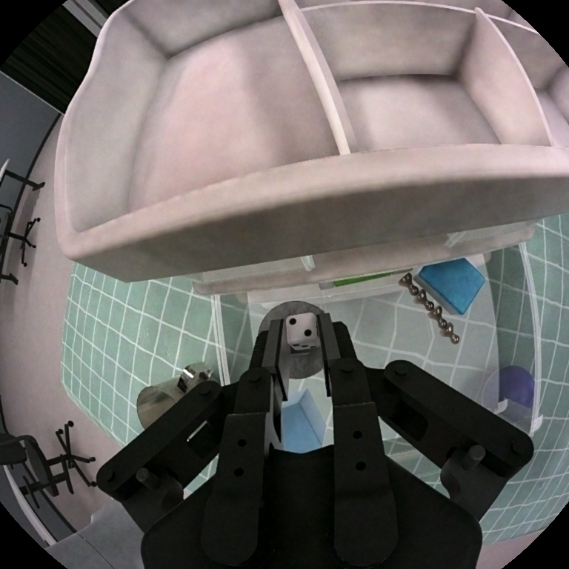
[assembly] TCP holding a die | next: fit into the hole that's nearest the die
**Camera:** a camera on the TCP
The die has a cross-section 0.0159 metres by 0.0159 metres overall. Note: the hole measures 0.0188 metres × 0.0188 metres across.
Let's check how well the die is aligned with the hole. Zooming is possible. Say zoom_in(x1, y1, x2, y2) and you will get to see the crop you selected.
zoom_in(260, 260, 380, 380)
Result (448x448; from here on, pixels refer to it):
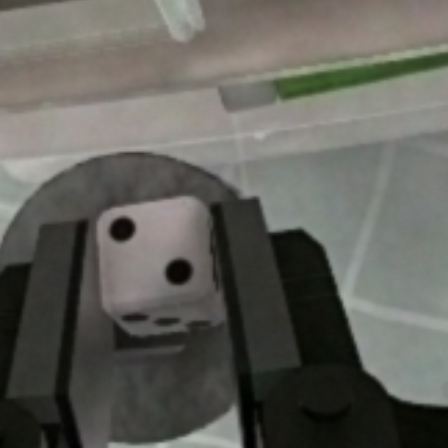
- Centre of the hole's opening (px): [130, 300]
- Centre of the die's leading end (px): [175, 285]
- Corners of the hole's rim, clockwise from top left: [70, 249], [180, 239], [191, 351], [81, 359]
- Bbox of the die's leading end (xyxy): [123, 230, 230, 340]
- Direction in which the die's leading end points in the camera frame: [0.30, 0.48, 0.82]
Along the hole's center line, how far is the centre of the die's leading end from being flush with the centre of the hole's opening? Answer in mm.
Unclear when looking along the axis: probably 6 to 23 mm. A look from the side would help.
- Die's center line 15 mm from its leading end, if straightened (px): [158, 292]
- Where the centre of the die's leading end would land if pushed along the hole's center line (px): [186, 279]
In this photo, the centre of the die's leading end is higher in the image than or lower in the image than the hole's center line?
Higher
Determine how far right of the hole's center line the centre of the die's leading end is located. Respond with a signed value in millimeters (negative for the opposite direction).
+9.4
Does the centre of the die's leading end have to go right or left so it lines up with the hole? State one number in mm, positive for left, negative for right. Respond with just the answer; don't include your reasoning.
+9.4
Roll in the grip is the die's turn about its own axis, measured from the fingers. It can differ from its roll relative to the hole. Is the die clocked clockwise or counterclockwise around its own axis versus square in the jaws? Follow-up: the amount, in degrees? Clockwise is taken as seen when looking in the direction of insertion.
Clockwise, 1°
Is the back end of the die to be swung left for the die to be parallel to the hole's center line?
No
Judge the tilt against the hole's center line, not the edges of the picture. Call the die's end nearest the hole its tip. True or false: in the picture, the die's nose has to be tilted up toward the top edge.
True
